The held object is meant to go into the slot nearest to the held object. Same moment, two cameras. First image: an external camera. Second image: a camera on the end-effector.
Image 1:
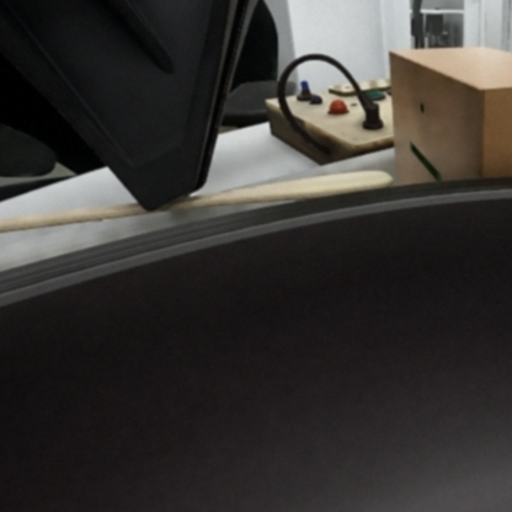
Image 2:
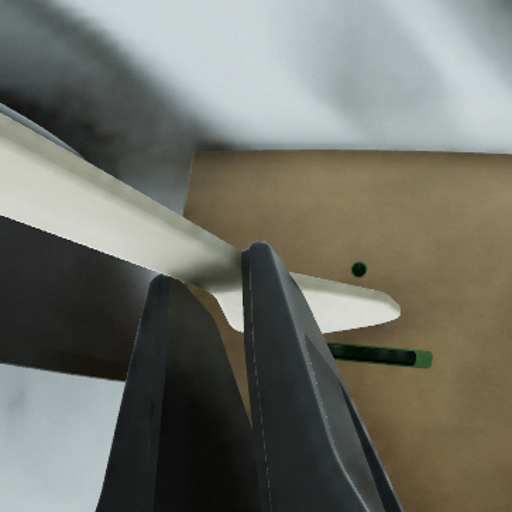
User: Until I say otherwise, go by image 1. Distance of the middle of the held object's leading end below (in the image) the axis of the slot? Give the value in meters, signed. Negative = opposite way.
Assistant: 0.004

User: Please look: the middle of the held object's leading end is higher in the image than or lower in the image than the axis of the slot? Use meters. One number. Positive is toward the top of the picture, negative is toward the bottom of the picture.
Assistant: -0.004

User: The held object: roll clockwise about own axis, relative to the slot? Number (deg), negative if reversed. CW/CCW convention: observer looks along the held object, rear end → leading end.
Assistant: -13

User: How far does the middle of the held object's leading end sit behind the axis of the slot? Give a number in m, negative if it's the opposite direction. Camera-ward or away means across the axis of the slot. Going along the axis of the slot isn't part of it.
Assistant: 0.001

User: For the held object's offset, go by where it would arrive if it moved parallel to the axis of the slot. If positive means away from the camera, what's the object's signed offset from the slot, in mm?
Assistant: +1 mm

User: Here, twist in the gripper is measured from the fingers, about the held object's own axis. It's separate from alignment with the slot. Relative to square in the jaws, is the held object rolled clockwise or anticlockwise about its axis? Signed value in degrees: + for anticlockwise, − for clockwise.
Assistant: -7
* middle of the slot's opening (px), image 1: [423, 160]
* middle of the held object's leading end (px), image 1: [389, 177]
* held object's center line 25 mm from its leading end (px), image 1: [310, 187]
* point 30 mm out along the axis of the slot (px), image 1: [332, 173]
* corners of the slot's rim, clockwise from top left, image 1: [412, 143], [437, 171], [437, 180], [412, 151]
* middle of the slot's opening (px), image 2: [350, 352]
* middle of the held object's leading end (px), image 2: [338, 325]
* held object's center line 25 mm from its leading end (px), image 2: [303, 309]
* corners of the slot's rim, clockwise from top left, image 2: [287, 340], [416, 351], [415, 365], [286, 353]
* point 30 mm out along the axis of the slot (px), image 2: [312, 335]
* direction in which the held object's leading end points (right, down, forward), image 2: [0.34, 0.11, 0.93]
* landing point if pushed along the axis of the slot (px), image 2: [351, 333]
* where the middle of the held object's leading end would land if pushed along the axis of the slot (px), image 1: [424, 172]

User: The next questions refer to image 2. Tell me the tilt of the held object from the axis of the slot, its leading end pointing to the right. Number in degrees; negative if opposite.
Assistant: 0
